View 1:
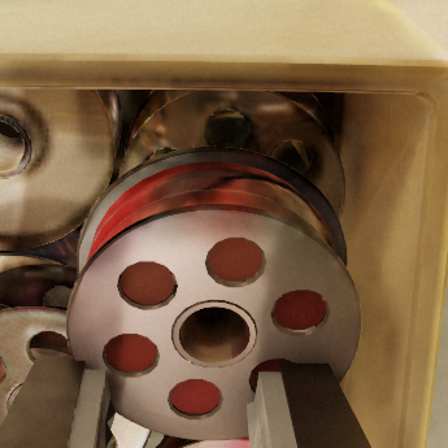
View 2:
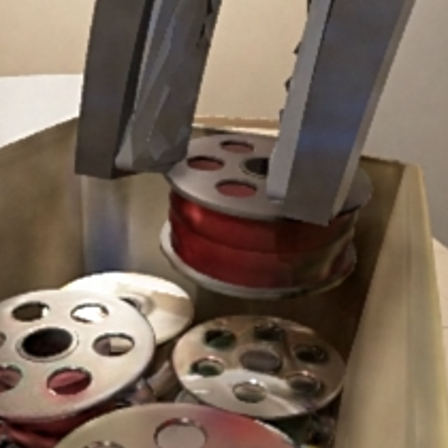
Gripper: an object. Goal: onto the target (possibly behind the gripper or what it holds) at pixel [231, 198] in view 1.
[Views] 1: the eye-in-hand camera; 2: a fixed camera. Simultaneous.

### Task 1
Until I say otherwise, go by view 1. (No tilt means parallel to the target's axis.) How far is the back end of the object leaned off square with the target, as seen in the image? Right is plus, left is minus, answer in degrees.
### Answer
2°
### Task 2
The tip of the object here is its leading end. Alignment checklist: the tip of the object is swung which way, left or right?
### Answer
left
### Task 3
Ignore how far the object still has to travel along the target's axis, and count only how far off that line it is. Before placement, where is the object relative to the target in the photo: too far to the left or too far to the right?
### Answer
It's too far to the left.
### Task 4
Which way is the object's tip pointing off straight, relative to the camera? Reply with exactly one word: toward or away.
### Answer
toward
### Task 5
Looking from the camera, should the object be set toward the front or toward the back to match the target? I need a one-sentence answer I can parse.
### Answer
It should be set toward the back.
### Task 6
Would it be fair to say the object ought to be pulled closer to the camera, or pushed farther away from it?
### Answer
pushed
